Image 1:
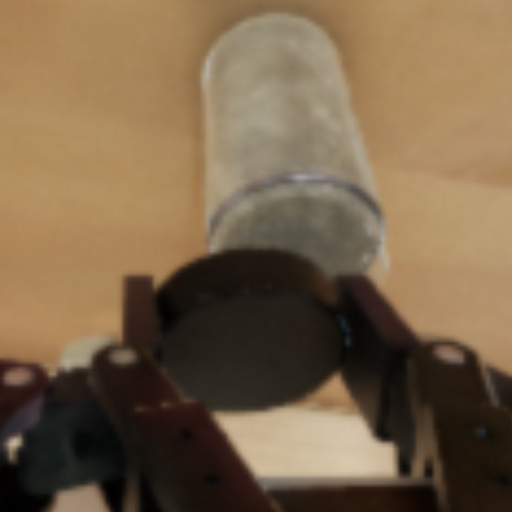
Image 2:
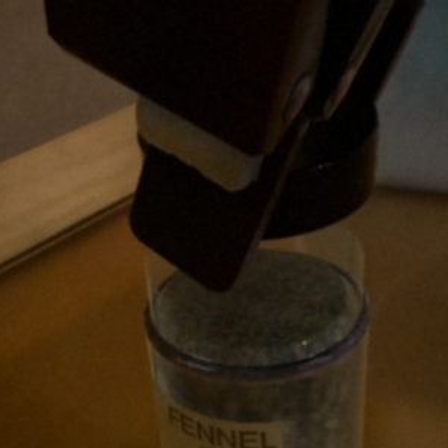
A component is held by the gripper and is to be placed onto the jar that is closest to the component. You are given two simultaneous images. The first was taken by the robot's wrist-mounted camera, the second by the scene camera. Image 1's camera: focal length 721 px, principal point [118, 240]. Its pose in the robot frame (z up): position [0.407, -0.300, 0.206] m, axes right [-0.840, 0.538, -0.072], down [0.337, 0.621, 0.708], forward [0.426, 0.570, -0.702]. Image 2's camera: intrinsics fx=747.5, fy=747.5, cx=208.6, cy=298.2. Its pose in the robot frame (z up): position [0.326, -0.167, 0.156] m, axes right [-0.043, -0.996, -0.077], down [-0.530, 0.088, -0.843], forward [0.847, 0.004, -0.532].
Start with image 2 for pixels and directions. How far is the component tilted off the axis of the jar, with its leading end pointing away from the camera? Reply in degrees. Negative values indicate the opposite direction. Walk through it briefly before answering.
If it were straight, the component would be seen about 67° from end-on
It's seen about 61° from end-on
Its back end leans 67 - 61 = 6° closer to the camera, so its leading end points farther from the camera
So: 6
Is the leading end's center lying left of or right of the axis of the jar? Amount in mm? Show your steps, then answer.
Leading end at [259, 177], jar at [252, 253]
Gap along the axis ≈ 8.8 mm
Pushed straight on, it lands at [261, 218]
Its miss has a component of 10.1 px right
Scale that way ≈ 5.23 px/mm
Offset = 10.1 / 5.23 = 1.9 mm
So: 1.9 mm right
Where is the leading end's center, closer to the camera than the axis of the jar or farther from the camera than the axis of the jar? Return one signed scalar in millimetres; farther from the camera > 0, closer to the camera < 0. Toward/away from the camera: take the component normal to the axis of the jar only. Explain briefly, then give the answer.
Image 2: leading end at [259, 177], jar at [252, 253]
Image 1: leading end at [240, 315], jar at [299, 276]
Let g be the gap along the axis, d the offset away from image 2's camera, and s the offset to the right in image 2
s ≈ 1.9 mm
In image 2 it looks 14.6 mm out along the axis: 0.88 g + 0.48 d = 14.6
In image 1 it looks -14.4 mm across the axis (right is positive): -0.97 d - 0.23 s = -14.4
Solving: g = 8.7 mm, d = 14.4 mm
So: 14.4
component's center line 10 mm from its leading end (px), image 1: [247, 349]
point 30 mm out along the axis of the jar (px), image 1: [314, 384]
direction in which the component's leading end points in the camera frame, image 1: [-0.02, -0.68, 0.73]
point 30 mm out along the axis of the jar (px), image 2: [244, 91]
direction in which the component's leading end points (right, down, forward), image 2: [0.09, 0.78, 0.61]
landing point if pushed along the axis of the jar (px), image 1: [238, 287]
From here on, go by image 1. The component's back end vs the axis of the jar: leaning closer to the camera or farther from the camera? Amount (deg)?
1° closer
